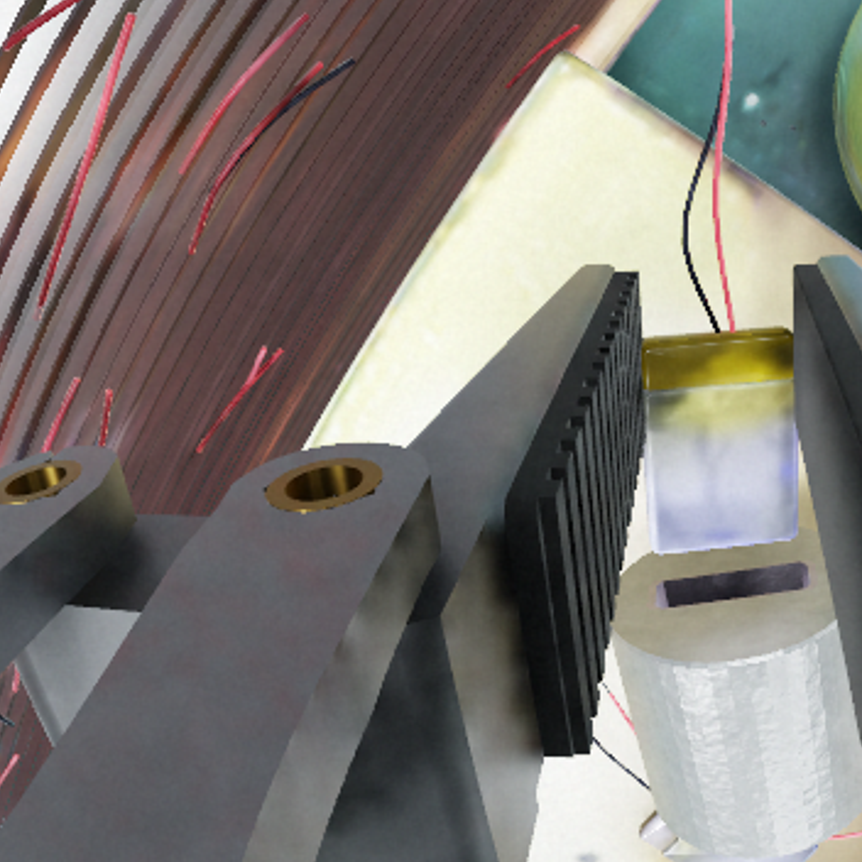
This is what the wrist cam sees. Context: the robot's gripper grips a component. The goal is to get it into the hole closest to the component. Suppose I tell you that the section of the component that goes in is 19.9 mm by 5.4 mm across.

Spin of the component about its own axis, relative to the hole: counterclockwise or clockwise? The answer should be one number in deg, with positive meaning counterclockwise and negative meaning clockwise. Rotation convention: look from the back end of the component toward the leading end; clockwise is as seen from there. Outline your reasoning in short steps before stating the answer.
Across its leading end, its midline runs from (650, 548) to (794, 532)
Matched to the hole, that would run from (649, 542) to (796, 537)
So it's rolled about 9° counterclockwise
Final answer: 9

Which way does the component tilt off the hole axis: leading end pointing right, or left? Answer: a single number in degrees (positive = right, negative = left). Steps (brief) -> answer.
Leading end at (723, 540)
50 mm back along its center line: (711, 164)
If it were straight, that would be at (659, 169)
The difference has a component of 51.8 px right
At about 8.45 px/mm, that's 51.8 / 8.45 = 6.1 mm
Its back end leans asin(6.1 / 50) = 7° that way, so its leading end points left
Final answer: -7
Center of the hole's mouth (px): (732, 585)
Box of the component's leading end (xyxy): [648, 523, 799, 558]
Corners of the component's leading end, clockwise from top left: (648, 538), (789, 523), (799, 541), (652, 558)
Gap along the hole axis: 8.2 mm
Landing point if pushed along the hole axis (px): (731, 591)
